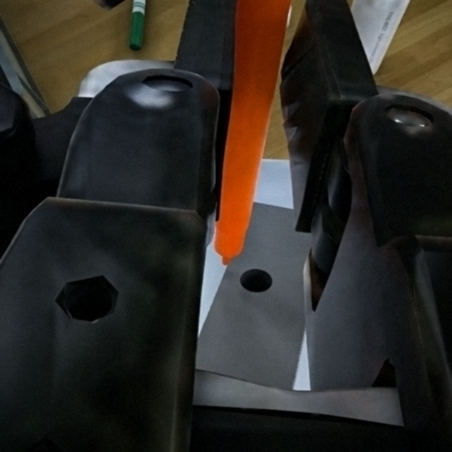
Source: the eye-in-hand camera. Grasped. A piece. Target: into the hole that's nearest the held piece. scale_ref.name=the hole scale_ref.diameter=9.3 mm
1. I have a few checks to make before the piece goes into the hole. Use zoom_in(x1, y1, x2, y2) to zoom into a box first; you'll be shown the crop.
zoom_in(150, 160, 310, 320)
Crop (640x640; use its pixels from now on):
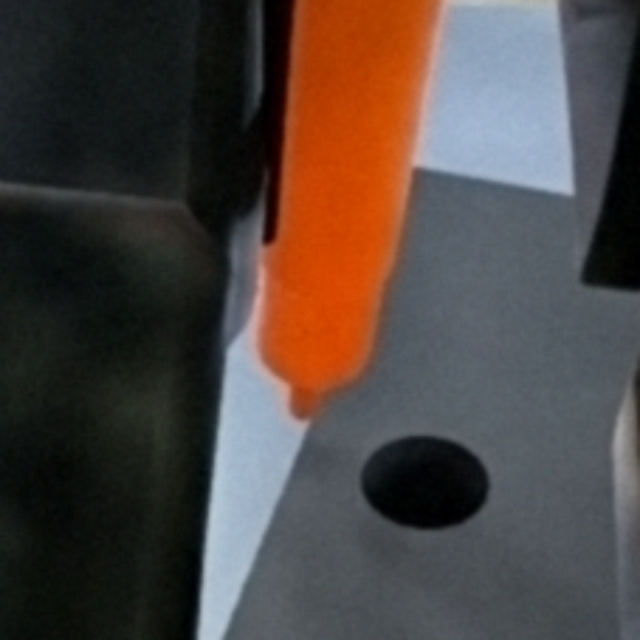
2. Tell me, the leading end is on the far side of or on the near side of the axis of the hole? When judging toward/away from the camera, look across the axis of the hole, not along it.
Far side
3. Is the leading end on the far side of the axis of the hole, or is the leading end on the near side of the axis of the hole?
Far side
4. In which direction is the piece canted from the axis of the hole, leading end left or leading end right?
Left
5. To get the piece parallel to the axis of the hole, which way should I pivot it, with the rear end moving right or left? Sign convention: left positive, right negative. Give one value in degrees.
5
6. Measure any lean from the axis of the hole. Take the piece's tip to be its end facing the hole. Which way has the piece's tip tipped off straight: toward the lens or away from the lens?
Away from the lens, by 13°.
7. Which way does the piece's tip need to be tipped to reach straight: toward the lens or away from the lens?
Toward the lens, by 13°.
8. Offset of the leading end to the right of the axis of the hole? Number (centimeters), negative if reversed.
-0.91
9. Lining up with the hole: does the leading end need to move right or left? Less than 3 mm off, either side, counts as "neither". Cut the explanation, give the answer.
Right
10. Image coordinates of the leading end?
(302, 413)
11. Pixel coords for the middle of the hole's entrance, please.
(425, 481)
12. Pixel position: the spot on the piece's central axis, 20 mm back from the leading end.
(326, 249)
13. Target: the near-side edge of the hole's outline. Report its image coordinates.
(424, 529)
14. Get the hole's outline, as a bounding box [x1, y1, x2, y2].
[361, 436, 489, 529]
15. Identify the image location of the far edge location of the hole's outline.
(425, 435)
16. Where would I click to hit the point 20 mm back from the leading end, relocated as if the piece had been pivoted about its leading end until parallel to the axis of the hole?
(306, 197)
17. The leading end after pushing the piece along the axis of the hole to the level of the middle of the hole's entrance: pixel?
(301, 435)
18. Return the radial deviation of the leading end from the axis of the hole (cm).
1.00
